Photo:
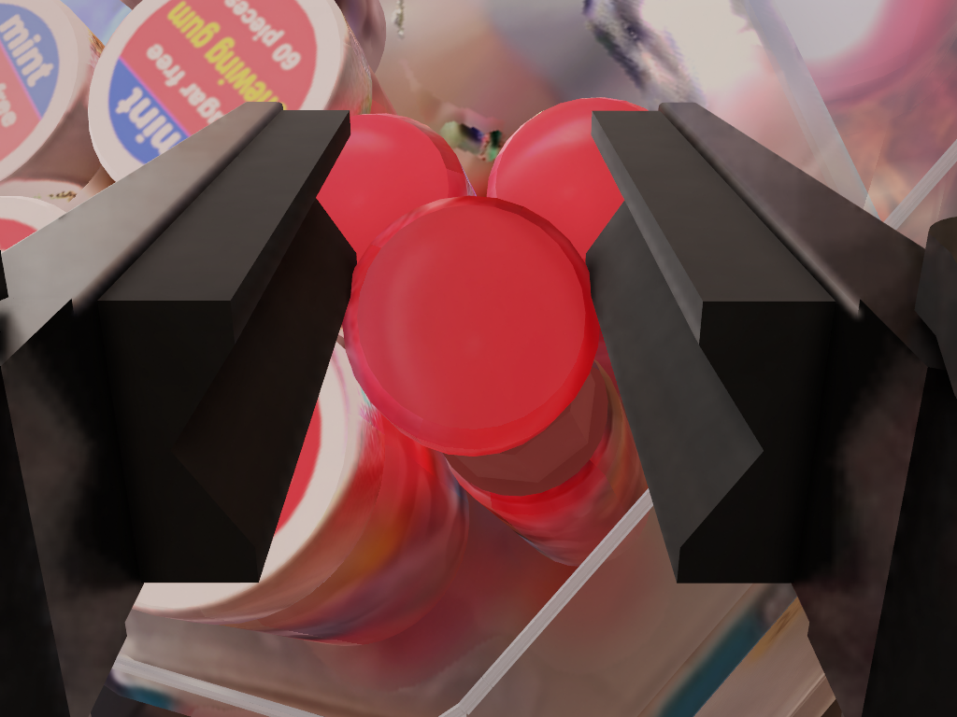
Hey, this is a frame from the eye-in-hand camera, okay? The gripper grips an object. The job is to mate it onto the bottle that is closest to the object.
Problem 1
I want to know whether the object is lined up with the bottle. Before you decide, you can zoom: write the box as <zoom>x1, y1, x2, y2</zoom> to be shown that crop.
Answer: <zoom>290, 180, 670, 560</zoom>
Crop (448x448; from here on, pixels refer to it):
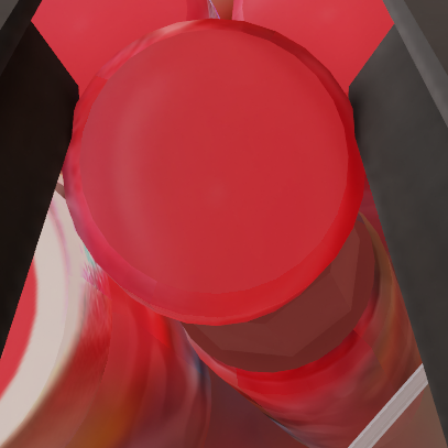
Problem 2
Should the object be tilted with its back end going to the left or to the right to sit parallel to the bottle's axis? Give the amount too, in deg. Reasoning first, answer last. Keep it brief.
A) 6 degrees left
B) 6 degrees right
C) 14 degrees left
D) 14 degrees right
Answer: Lower end at [213, 192]
20 mm back along its center line: [214, 158]
If it were straight, that would be at [163, 121]
The difference has a component of 48.6 px to the right
At about 10.45 px/mm, that's 48.6 / 10.45 = 4.7 mm
Its back end leans asin(4.7 / 20) = 14° that way, so its lower end points to the left
Answer: C
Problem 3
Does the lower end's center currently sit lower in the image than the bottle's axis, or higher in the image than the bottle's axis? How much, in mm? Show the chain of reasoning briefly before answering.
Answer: Lower end at [213, 192], bottle at [239, 225]
Gap along the axis ≈ 6.9 mm
Pushed straight on, it lands at [228, 212]
Its miss has a component of 14.1 px toward the top of the picture
Scale that way ≈ 8.35 px/mm
Offset = 14.1 / 8.35 = 1.7 mm
Answer: 1.7 mm higher
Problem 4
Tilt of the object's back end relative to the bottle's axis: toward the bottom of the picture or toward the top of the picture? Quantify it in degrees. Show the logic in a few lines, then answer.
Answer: Lower end at [213, 192]
20 mm back along its center line: [214, 158]
If it were straight, that would be at [163, 121]
The difference has a component of 37.7 px toward the bottom of the picture
At about 9.96 px/mm, that's 37.7 / 9.96 = 3.8 mm
Its back end leans asin(3.8 / 20) = 11° that way, so its lower end points toward the top of the picture
Answer: 11 degrees down
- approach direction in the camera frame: [0.23, 0.32, 0.92]
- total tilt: 17 degrees
